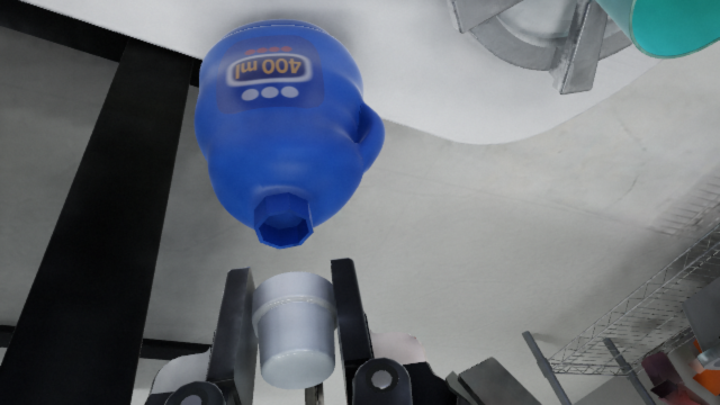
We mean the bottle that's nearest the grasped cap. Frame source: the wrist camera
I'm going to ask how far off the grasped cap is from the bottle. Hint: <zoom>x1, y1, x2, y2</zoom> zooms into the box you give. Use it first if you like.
<zoom>200, 155, 450, 405</zoom>
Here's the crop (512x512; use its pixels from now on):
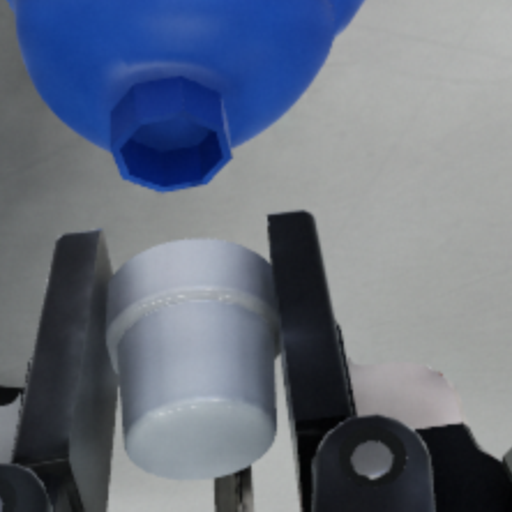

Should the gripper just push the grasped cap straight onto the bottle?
Not yet. Swing the grasped cap's back end 4° further from the camera, pivoting on its leading end. Move the grasped cap 2.2 mm to the left. Then guide it straight on.

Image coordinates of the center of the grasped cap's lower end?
[193, 294]

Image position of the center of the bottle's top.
[171, 154]

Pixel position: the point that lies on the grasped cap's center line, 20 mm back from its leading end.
[201, 418]

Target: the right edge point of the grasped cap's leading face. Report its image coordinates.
[279, 286]

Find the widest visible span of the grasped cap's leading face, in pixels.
175 px

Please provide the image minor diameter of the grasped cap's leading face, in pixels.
109 px

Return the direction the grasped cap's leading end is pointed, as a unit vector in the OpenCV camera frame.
[-0.15, -0.65, 0.75]

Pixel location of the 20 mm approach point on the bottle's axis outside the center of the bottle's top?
[176, 254]

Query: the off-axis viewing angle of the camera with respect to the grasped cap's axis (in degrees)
52°

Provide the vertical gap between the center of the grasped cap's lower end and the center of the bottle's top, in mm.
27.1 mm

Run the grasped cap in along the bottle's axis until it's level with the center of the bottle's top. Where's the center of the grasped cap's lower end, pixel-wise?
[185, 153]

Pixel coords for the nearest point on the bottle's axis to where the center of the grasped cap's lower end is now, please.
[178, 294]
